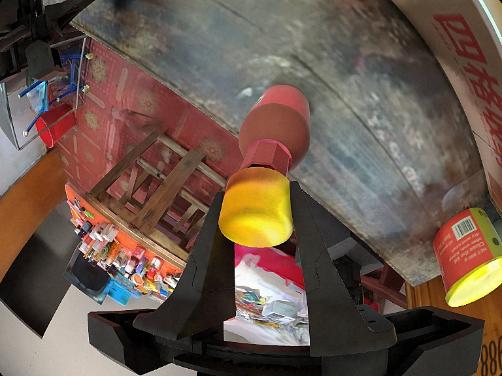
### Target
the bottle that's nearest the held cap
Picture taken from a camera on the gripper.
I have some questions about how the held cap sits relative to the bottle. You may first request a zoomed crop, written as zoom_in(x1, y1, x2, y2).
zoom_in(200, 110, 350, 260)
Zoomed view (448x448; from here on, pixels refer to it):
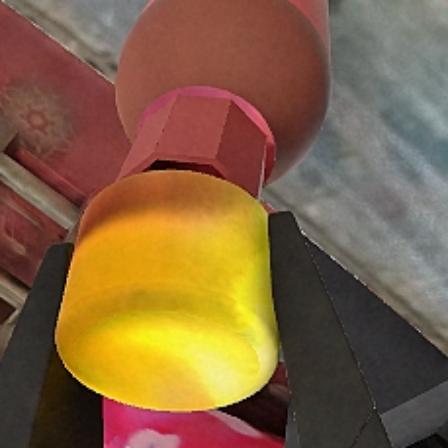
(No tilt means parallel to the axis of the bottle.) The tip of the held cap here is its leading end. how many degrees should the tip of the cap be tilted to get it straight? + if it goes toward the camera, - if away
-6°
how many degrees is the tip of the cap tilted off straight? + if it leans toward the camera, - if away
+6°
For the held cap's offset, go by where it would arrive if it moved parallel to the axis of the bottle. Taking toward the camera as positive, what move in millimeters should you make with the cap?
-3 mm
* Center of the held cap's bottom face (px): [178, 235]
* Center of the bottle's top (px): [184, 215]
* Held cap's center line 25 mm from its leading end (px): [166, 357]
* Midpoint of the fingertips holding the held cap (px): [167, 238]
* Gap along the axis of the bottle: 0.9 cm
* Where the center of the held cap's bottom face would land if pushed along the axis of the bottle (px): [187, 205]
